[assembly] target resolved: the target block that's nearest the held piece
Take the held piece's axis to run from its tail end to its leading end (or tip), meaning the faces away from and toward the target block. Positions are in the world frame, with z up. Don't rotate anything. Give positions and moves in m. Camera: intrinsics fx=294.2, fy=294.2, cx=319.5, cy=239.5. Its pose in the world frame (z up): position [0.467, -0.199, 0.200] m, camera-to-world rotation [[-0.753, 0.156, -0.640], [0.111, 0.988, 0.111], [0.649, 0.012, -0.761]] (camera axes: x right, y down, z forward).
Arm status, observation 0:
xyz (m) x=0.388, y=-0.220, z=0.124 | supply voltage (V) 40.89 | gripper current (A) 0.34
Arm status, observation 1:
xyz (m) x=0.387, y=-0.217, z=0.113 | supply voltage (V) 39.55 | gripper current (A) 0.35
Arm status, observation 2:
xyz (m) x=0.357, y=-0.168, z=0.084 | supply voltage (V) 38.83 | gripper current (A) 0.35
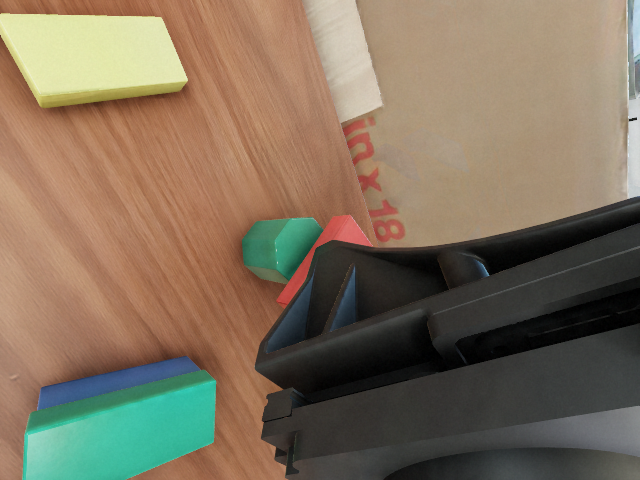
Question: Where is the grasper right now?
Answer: x=0.357, y=-0.168, z=0.084

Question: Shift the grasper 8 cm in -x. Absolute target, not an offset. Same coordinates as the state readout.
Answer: x=0.277, y=-0.168, z=0.084

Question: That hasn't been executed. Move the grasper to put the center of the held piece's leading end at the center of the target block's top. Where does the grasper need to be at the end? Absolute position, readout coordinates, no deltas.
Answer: x=0.363, y=-0.181, z=0.079
